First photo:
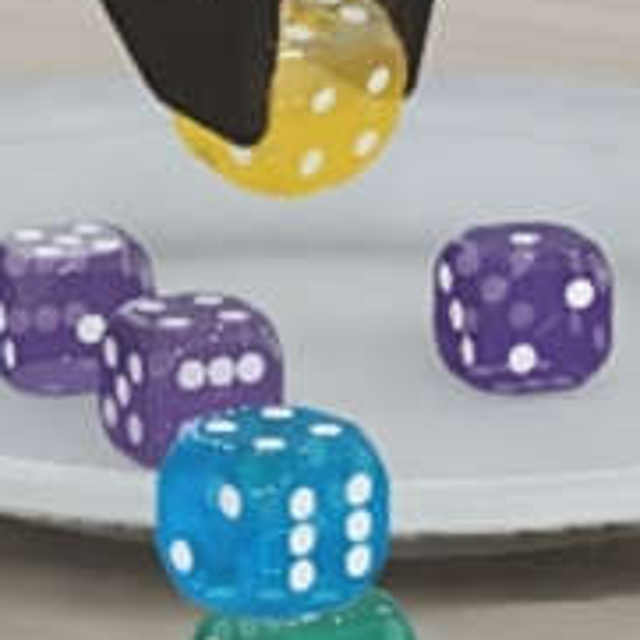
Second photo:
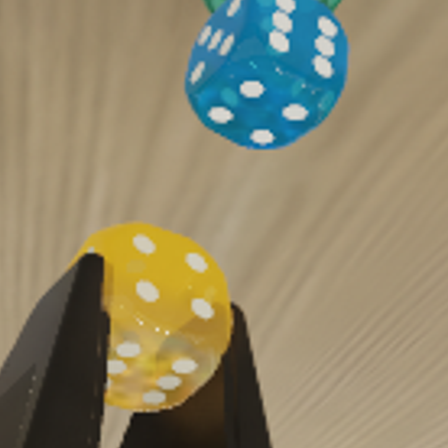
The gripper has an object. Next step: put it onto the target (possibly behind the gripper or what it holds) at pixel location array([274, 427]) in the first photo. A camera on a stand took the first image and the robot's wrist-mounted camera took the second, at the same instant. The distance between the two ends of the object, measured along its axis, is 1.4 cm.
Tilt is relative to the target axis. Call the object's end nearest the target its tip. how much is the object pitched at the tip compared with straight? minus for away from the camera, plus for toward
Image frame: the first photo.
-17°
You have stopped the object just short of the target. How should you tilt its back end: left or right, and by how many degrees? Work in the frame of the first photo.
Left, 8°
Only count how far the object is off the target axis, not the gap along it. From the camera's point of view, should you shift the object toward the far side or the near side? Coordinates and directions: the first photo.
The near side
